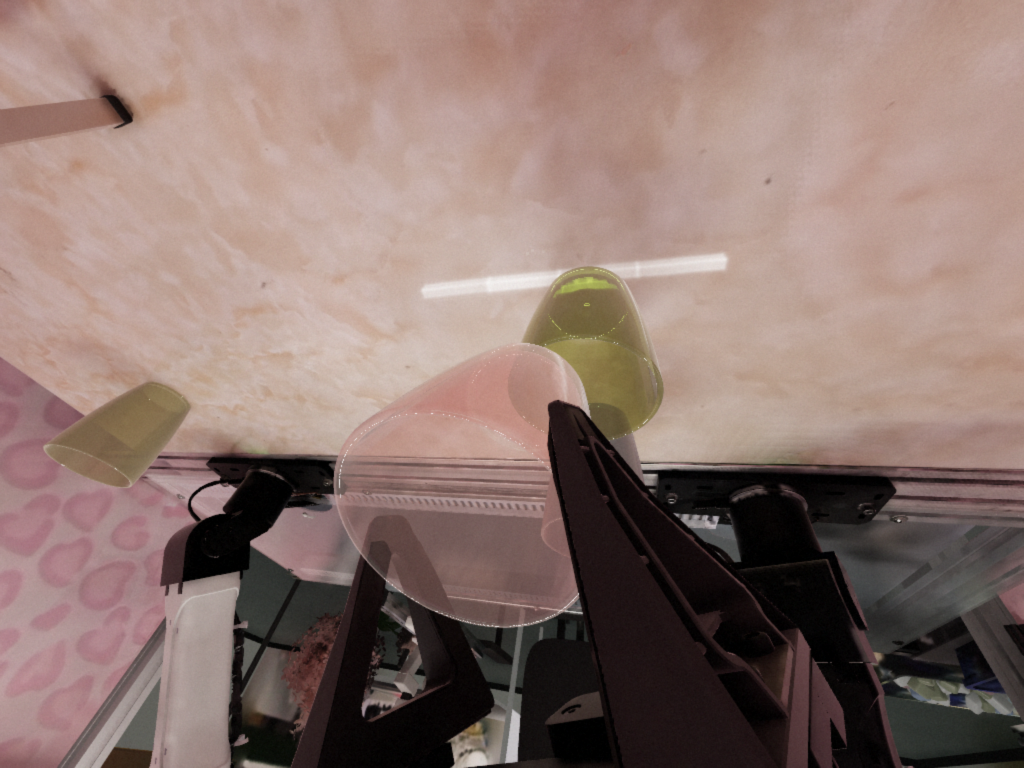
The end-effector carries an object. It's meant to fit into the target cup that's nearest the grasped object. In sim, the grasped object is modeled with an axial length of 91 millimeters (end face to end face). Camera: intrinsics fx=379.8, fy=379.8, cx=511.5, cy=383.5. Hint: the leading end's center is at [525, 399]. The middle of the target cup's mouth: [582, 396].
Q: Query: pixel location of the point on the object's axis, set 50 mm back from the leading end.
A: [494, 455]

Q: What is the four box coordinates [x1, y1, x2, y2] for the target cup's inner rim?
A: [513, 340, 658, 440]

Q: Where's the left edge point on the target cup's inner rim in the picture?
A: [511, 388]

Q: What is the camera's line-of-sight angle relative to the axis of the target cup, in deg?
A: 46°

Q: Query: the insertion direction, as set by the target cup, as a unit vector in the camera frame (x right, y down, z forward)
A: [0.17, -0.69, 0.70]

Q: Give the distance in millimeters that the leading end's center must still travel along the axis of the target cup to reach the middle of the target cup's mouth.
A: 16.2 mm

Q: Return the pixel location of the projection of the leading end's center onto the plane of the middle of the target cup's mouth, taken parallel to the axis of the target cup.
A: [529, 377]

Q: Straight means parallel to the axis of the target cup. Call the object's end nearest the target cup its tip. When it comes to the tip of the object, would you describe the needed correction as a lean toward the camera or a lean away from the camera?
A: Toward

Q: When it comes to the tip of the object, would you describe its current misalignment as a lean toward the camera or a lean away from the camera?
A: Away

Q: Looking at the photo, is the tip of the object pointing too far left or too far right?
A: It's pointing too far right.

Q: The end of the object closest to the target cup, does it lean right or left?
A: It leans right.

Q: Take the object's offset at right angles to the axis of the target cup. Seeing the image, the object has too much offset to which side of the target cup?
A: The left

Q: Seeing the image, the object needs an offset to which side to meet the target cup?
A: The right

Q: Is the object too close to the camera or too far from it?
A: Too close
